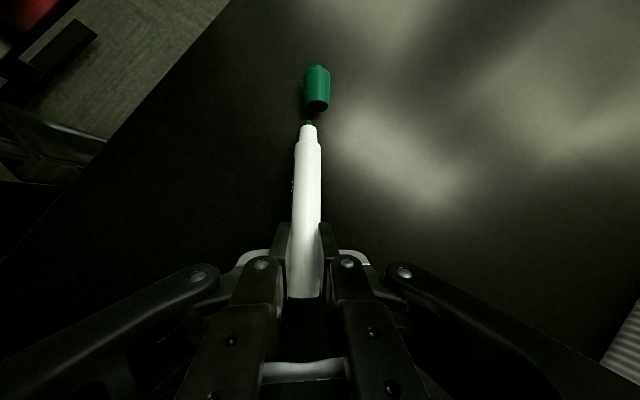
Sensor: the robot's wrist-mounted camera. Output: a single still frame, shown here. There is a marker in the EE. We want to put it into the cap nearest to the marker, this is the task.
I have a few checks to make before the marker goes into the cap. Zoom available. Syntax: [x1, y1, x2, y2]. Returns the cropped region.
[260, 90, 360, 190]
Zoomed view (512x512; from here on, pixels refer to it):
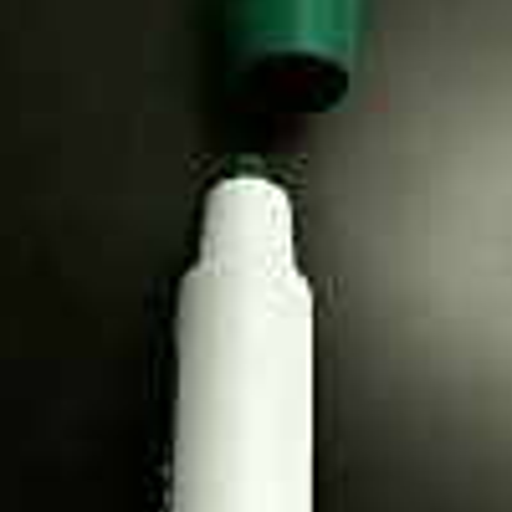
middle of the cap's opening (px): [290, 87]
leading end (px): [249, 159]
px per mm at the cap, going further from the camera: 4.0
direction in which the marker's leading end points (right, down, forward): [0.01, -0.96, 0.29]
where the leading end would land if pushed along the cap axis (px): [251, 86]

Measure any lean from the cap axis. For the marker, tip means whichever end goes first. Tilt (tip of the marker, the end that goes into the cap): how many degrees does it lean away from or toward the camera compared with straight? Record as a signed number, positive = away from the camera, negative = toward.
14°

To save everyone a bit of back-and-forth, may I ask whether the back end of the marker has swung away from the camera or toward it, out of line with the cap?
Toward
